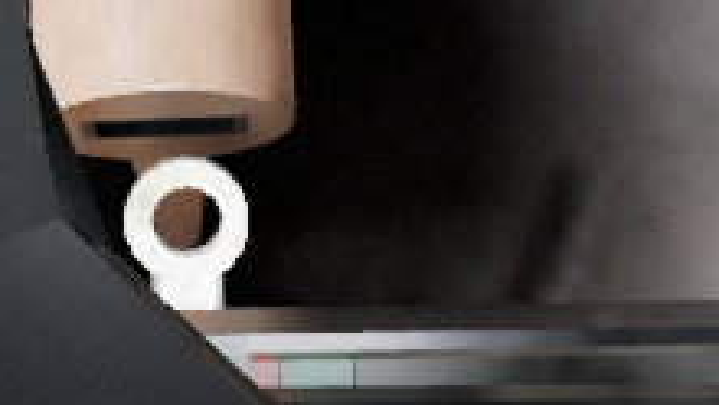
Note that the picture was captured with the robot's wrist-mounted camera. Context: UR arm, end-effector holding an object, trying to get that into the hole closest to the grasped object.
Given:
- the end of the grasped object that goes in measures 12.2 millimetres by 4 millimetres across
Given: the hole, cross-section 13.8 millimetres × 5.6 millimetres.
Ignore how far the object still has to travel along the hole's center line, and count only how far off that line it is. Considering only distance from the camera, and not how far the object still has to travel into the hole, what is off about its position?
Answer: It is too far from the camera

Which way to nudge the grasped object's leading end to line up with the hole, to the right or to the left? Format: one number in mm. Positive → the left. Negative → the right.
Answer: +1.9

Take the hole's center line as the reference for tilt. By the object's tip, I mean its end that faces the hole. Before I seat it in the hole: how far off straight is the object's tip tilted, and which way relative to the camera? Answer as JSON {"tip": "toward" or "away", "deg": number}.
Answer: {"tip": "toward", "deg": 21}

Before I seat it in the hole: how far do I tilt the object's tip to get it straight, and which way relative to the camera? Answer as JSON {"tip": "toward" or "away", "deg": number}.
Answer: {"tip": "away", "deg": 21}

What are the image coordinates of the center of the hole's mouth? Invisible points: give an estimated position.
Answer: (165, 127)

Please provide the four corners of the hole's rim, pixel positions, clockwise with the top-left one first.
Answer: (91, 122), (237, 116), (236, 132), (96, 138)

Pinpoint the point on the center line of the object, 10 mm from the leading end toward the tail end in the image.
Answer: (187, 256)

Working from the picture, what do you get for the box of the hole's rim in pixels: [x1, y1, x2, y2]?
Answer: [91, 116, 237, 138]

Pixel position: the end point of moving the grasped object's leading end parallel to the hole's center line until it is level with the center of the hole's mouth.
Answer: (184, 140)

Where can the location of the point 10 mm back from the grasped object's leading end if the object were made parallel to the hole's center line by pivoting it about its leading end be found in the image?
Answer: (189, 256)

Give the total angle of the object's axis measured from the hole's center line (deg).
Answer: 21 deg

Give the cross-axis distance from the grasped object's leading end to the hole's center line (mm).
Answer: 5.5 mm
